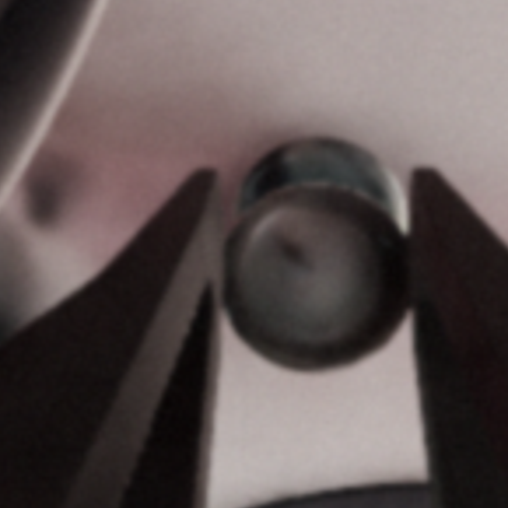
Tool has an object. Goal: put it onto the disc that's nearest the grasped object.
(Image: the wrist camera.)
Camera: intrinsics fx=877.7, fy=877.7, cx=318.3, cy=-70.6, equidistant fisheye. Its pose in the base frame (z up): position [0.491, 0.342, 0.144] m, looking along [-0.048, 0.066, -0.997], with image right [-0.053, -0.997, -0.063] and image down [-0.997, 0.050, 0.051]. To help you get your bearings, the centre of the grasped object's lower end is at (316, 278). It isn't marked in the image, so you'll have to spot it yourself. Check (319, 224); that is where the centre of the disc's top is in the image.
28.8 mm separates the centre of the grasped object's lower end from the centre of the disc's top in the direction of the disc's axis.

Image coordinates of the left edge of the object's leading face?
(221, 263)
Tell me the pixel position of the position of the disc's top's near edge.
(332, 143)
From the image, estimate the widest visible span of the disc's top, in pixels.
173 px
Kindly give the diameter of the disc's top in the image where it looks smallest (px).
156 px
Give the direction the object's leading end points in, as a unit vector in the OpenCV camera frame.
[0.01, 0.58, 0.82]
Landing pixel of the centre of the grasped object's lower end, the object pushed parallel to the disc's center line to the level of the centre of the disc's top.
(327, 205)
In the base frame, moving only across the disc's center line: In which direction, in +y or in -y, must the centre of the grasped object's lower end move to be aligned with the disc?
+y
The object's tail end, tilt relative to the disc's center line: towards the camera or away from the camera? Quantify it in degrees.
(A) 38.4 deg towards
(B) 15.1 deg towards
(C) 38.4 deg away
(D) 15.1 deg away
A
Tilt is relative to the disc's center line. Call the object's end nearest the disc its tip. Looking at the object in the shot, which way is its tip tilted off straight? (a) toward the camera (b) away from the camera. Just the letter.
b
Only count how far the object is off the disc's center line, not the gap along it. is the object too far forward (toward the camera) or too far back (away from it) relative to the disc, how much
too far forward, 4 mm
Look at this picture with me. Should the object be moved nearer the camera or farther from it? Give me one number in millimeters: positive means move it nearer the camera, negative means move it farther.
-4 mm
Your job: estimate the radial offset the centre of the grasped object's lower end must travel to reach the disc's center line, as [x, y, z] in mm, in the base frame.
[-3.4, 1.6, 0.0]
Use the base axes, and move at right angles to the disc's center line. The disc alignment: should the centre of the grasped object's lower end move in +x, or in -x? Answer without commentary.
-x
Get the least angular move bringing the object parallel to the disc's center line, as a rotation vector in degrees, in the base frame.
[-5, -38, 0]
